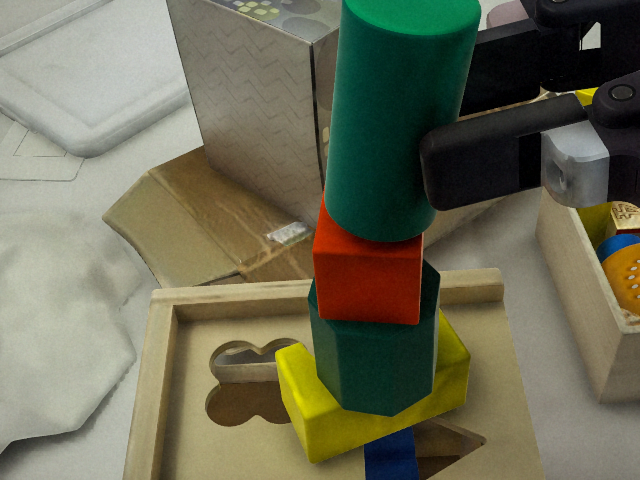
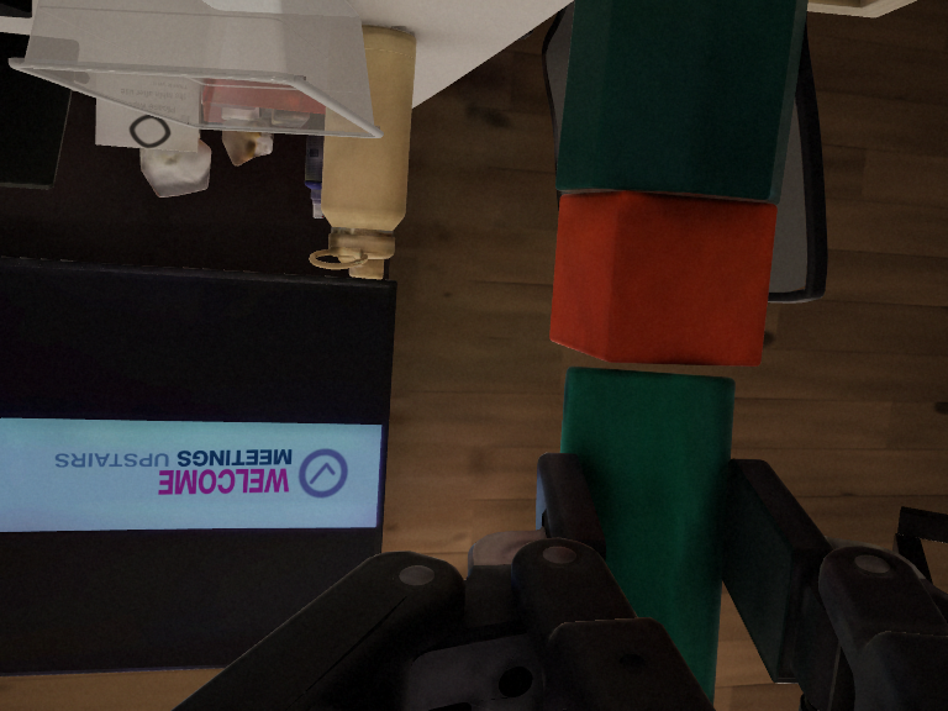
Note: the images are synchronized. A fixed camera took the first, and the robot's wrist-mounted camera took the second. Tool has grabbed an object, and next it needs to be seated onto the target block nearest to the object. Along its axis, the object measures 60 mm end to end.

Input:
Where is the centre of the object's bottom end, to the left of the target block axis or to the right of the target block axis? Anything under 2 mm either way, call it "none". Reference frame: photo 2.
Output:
none

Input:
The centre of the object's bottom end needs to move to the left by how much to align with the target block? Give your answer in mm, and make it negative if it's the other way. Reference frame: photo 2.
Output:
0.4

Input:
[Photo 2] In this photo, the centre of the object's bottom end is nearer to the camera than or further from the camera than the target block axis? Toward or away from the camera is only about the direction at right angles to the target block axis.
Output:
nearer

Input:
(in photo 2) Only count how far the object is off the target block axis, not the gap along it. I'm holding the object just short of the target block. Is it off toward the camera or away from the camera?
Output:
It's off toward the camera.

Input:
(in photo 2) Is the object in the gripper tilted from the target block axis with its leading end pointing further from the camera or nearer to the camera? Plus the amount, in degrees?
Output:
7° further

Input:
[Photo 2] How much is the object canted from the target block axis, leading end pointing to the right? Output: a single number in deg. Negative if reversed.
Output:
-1
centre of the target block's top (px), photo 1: (370, 213)
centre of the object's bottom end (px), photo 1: (380, 204)
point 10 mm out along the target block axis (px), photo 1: (369, 186)
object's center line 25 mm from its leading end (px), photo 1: (391, 129)
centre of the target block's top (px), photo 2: (648, 354)
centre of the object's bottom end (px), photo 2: (649, 371)
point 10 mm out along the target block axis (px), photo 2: (644, 407)
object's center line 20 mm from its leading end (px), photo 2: (642, 479)
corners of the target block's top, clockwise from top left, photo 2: (546, 342), (684, 347), (762, 368), (604, 363)
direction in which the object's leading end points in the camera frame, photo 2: [0.07, -1.00, 0.00]
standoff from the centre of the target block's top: 2.8 mm
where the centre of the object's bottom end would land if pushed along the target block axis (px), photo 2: (651, 356)
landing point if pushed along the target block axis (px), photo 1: (380, 211)

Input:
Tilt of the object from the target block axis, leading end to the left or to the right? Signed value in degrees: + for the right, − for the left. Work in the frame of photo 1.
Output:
-7

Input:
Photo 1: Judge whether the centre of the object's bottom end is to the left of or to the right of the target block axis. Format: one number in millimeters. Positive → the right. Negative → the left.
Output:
2.7

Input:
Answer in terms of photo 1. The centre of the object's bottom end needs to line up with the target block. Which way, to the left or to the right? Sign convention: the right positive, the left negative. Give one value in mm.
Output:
-2.7
